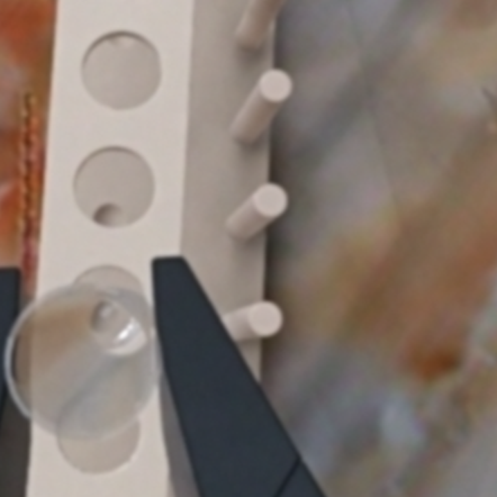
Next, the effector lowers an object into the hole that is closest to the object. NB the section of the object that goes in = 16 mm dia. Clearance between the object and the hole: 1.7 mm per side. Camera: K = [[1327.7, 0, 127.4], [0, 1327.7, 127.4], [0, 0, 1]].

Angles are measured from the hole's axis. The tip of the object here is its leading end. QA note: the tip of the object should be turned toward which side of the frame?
Left

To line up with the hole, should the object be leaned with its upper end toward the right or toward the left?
Its upper end should be leaned toward the right.

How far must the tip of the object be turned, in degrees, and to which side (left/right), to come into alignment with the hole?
2.9 degrees, left

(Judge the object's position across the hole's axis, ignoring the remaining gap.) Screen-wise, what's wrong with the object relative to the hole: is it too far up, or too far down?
It's too far down on the screen.

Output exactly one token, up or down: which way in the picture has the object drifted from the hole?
down

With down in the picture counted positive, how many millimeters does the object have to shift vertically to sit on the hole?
-3.7 mm

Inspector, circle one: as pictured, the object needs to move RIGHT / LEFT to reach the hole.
Left

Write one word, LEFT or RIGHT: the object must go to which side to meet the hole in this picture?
LEFT

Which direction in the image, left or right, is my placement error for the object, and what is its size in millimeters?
Right, 3.3 mm

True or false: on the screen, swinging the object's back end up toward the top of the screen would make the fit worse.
False
